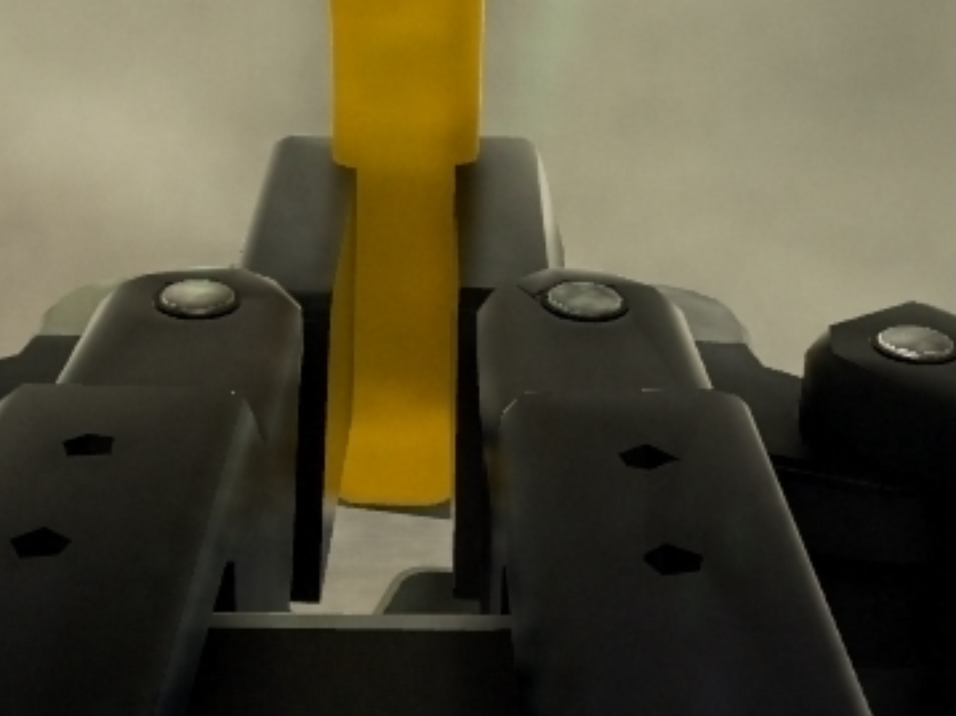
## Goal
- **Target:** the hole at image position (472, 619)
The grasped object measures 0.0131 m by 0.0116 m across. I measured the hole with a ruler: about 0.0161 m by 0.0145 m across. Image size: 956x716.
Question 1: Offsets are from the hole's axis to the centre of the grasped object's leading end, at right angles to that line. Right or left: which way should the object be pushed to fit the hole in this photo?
It should be pushed to the right.
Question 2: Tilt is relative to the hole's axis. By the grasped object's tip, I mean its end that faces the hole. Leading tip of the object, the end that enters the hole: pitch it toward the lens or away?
Toward the lens
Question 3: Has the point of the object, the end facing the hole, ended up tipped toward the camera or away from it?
Away from it
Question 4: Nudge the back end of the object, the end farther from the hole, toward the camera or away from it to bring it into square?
Away from it
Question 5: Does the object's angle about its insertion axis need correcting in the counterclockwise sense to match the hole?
No.
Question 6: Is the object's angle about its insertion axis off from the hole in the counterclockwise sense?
Yes.
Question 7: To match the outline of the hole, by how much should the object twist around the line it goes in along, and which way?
Clockwise, 11°.
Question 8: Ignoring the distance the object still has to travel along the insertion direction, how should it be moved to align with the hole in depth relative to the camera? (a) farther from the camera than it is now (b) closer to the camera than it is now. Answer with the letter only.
b
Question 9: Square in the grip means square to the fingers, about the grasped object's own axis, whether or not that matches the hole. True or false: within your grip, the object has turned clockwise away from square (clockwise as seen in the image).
True
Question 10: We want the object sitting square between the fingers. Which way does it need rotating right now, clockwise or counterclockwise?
It needs rotating counterclockwise, by 3°.
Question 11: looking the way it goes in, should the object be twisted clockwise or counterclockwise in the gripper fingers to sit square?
counterclockwise
